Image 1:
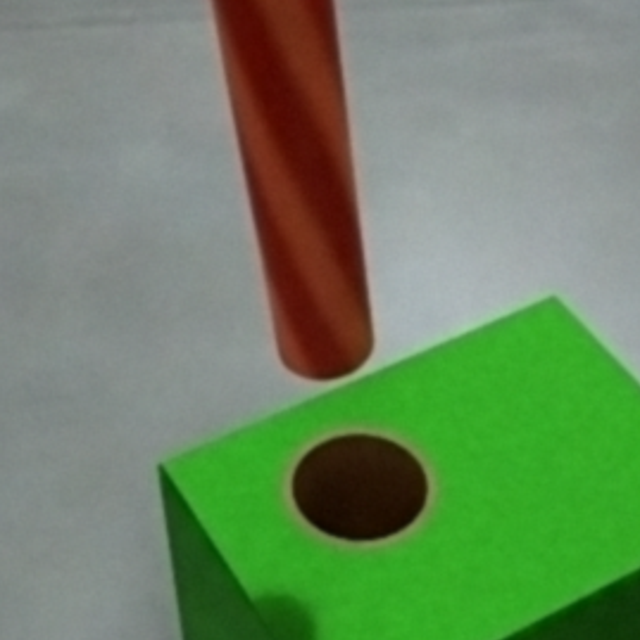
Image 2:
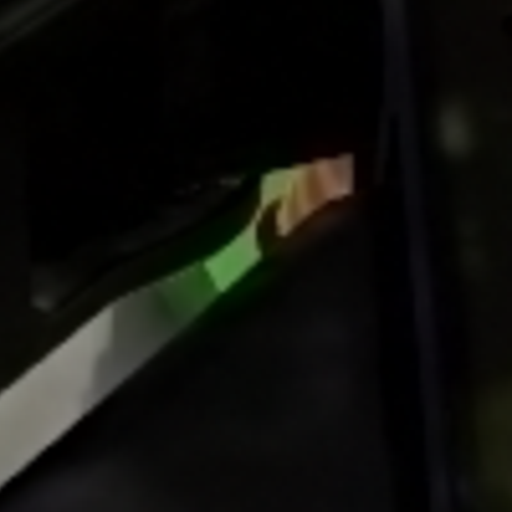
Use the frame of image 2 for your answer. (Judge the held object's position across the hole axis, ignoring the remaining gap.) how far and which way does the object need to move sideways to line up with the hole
3.5 mm right
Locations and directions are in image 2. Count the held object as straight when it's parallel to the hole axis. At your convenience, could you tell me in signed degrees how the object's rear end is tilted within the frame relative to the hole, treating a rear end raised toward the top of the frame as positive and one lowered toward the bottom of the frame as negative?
+4°
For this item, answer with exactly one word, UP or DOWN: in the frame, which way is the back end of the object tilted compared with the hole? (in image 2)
UP
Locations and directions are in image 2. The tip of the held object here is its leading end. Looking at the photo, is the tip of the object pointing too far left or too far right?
It's pointing too far right.
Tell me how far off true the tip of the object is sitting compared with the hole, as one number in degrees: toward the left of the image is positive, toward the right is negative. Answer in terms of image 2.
-7°
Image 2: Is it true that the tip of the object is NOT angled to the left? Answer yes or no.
yes
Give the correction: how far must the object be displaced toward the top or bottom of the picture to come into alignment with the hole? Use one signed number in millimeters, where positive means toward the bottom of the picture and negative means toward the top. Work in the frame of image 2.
-0.7 mm
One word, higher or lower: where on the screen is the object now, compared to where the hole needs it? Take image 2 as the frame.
lower
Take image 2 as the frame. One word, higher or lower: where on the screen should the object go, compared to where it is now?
higher
